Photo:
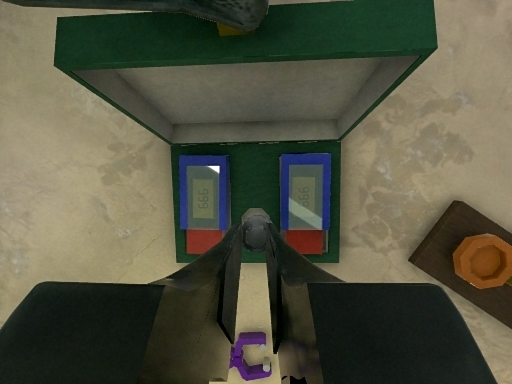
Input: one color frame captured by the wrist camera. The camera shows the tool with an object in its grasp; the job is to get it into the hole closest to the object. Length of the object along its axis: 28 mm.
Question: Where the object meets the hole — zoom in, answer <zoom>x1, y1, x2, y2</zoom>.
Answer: <zoom>200, 160, 310, 270</zoom>
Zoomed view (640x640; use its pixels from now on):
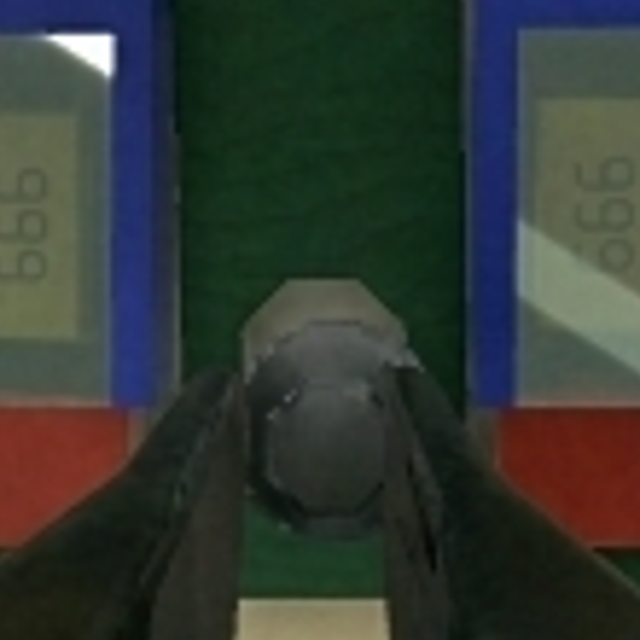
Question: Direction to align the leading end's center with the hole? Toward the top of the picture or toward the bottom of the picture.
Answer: Down
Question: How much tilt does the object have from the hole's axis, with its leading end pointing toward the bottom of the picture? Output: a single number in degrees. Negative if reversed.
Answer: 9
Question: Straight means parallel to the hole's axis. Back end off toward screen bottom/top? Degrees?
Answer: Toward screen top, 9°
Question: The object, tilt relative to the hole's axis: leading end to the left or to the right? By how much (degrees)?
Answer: 1° left
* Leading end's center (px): [337, 420]
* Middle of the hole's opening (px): [322, 360]
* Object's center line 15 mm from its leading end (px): [333, 435]
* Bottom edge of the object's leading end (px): [336, 523]
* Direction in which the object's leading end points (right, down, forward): [0.03, 0.07, 1.00]
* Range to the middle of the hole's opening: 23.0 cm
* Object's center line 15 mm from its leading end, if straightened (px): [332, 455]
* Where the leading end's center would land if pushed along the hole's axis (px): [351, 324]
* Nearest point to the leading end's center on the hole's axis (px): [297, 469]
